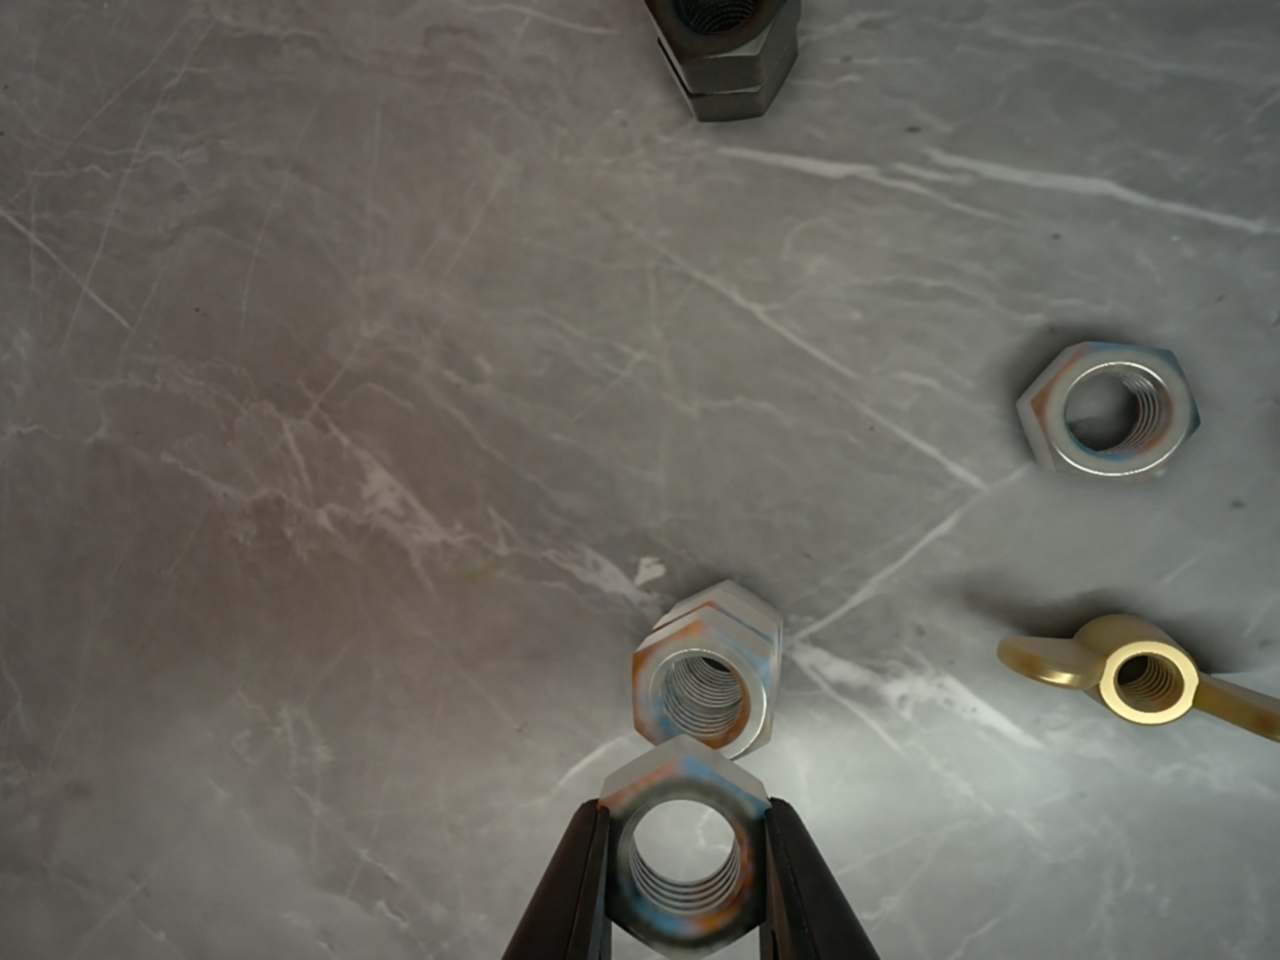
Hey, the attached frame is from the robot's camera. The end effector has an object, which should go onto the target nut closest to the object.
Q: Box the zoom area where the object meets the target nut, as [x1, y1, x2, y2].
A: [500, 540, 920, 960]
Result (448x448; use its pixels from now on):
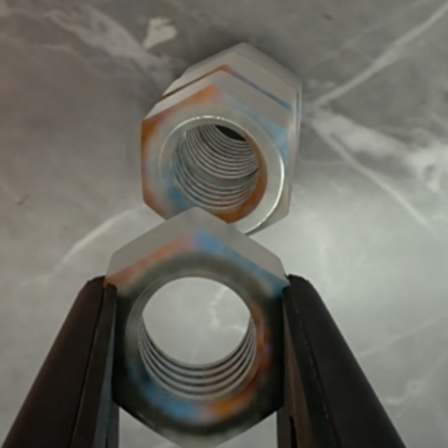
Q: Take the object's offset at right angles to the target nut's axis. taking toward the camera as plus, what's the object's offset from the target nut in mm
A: -11 mm
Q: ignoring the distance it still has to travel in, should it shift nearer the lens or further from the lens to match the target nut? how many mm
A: nearer the lens, 11 mm
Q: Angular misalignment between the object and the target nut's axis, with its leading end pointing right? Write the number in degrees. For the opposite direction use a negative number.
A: -8
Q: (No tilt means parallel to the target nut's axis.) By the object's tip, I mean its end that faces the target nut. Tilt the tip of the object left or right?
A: Right
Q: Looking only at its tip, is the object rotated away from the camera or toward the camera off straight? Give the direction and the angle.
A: Away from the camera, 14°
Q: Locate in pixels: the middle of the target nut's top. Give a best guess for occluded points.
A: [210, 171]
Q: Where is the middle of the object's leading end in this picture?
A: [195, 303]
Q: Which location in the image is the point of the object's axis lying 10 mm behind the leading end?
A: [196, 335]
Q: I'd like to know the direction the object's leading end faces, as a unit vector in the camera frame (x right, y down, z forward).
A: [0.05, 0.10, 0.99]
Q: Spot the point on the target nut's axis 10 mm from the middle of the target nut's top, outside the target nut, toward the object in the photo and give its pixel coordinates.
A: [198, 198]
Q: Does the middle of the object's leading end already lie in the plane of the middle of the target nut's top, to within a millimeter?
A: No
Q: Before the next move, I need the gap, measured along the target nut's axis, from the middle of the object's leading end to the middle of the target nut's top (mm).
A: 15
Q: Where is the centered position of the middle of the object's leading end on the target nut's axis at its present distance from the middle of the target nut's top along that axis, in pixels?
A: [190, 215]
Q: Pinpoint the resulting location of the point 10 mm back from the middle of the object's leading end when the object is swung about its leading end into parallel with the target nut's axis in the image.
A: [179, 348]
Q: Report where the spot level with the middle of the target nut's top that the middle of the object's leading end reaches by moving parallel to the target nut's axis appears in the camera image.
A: [214, 248]
